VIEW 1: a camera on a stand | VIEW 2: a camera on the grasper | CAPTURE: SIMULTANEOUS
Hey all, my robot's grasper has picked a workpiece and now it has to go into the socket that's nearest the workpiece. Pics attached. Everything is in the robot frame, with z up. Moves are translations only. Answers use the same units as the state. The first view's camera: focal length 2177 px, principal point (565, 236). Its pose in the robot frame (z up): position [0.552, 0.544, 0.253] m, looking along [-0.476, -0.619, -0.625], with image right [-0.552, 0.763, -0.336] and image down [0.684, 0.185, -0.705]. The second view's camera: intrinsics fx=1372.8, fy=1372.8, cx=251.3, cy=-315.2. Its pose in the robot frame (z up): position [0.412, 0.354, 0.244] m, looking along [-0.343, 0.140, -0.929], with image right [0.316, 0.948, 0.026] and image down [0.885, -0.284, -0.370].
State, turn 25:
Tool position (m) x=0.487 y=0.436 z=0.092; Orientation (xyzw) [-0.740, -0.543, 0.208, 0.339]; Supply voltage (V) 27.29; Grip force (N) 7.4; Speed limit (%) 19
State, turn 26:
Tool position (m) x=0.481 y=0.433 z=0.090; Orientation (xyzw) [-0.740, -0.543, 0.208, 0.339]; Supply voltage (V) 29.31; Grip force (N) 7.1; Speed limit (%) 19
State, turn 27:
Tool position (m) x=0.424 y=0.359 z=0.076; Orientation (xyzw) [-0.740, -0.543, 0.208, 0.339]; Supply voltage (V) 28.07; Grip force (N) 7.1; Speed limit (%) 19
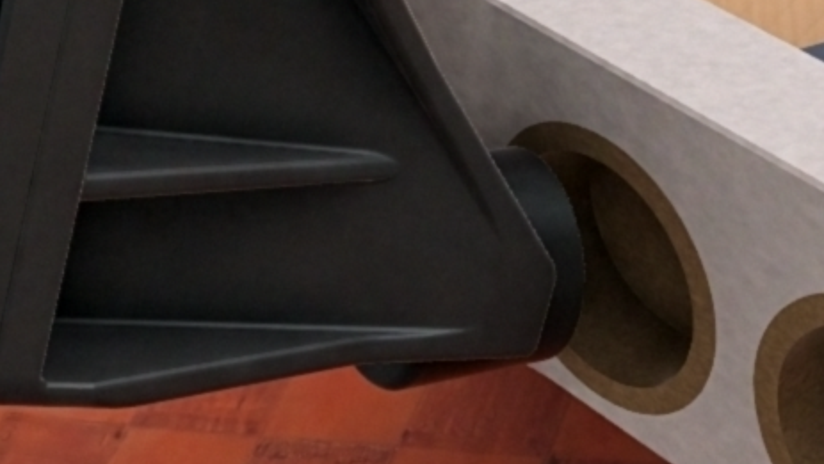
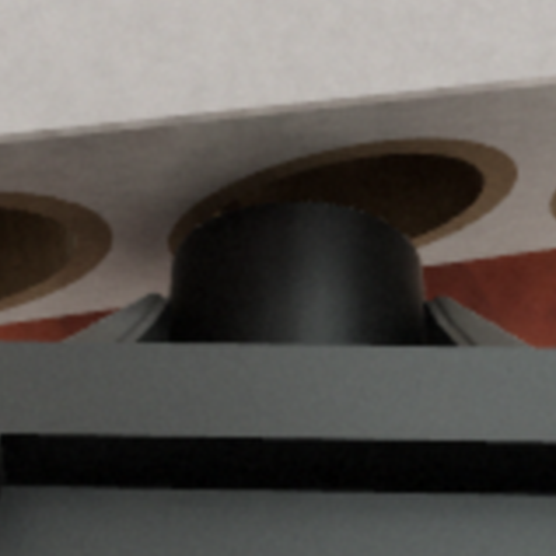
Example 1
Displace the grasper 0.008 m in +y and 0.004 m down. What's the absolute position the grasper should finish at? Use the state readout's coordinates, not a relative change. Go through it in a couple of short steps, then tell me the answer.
Now at x=0.424 y=0.359 z=0.076
Move by x=0.000 y=0.008 z=-0.004
x: 0.424 + 0.000 = 0.424
y: 0.359 + 0.008 = 0.367
z: 0.076 - 0.004 = 0.072
Answer: x=0.424 y=0.367 z=0.072
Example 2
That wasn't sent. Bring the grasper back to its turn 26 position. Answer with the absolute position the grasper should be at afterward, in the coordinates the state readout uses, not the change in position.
x=0.481 y=0.433 z=0.090
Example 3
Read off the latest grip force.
7.1 N
